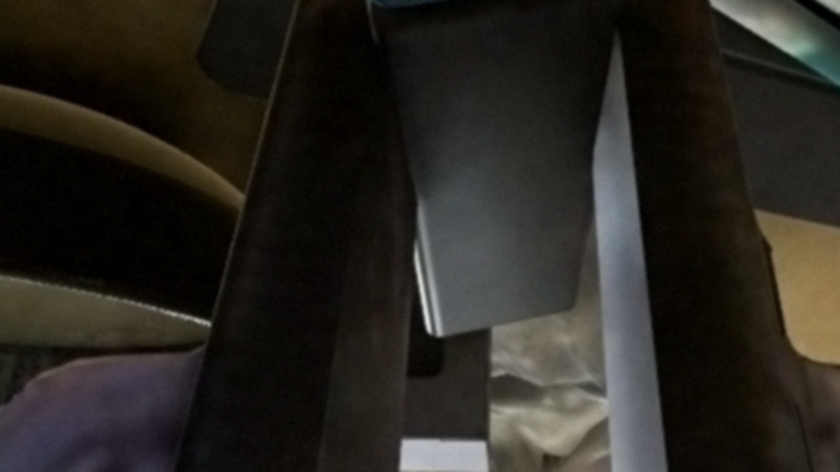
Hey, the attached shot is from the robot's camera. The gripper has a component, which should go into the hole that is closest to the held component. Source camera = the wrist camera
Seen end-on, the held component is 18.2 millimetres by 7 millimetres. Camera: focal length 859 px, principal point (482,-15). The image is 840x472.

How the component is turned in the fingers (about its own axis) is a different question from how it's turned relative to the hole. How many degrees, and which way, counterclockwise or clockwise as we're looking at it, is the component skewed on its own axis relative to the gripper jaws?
13 degrees counterclockwise
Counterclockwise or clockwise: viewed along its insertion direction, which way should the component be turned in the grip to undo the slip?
It should be turned clockwise in the grip.
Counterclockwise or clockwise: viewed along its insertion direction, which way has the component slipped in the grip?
It has slipped counterclockwise in the grip.
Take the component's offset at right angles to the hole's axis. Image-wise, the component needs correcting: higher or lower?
Higher
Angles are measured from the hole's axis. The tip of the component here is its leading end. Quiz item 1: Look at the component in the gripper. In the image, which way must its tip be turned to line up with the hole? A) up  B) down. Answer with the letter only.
A
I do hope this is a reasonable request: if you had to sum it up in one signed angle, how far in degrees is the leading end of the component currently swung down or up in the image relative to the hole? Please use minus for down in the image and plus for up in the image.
-5°
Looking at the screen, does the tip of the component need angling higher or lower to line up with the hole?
Higher
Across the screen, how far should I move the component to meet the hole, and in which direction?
20 mm to the left
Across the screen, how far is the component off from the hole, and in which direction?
20 mm to the right
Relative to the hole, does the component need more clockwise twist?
Yes.
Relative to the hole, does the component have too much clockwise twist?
No.
